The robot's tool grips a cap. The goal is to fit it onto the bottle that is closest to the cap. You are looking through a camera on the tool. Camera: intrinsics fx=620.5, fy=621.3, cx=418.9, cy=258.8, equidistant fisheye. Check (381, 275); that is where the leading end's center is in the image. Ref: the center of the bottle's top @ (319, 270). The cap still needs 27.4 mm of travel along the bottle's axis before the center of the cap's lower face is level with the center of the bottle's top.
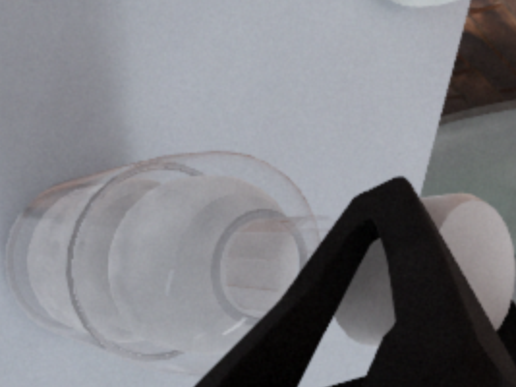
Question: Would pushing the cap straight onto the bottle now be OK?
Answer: Not yet. Tilt the cap's tail end 3° down in the image, pivoting on its leading end. Shift the cap 3.7 mm farther from the camera. Then guide it straight on.
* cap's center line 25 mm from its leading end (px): (461, 273)
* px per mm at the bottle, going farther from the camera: 2.6
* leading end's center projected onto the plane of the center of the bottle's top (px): (309, 270)
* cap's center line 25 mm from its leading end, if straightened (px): (463, 280)
